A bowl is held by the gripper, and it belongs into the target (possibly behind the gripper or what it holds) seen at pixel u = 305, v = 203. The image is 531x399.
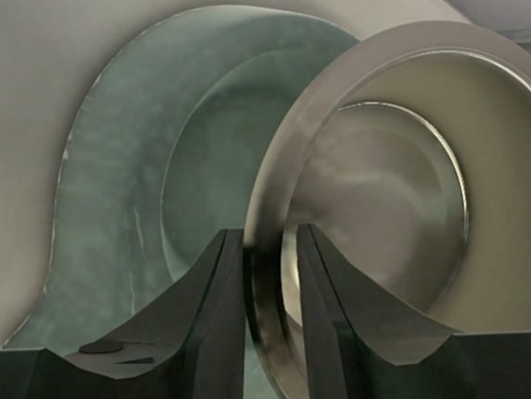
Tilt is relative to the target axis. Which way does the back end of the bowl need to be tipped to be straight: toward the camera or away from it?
The back end needs to be tipped away from the camera.

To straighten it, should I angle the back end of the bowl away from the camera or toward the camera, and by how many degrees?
Away from the camera, 12 degrees

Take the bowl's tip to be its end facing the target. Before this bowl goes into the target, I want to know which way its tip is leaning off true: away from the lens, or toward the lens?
Away from the lens

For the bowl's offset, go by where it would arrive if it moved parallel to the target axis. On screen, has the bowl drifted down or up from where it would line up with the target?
Down

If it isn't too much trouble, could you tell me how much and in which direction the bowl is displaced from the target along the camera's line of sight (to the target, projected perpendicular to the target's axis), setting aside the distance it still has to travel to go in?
9.6 mm away from the camera

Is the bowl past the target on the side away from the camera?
Yes

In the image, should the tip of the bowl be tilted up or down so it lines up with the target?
up

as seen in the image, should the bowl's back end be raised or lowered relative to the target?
it should be lowered.
